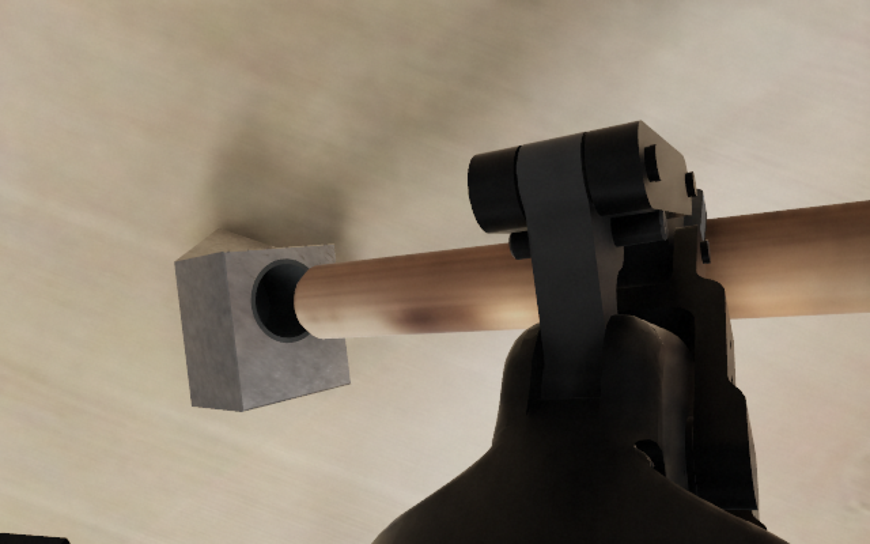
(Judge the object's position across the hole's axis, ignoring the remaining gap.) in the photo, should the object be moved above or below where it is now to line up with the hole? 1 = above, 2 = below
1

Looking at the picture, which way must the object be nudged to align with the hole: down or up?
Up

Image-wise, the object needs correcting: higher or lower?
Higher

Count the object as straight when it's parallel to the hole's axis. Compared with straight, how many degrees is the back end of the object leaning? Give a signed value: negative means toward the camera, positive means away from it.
+14°
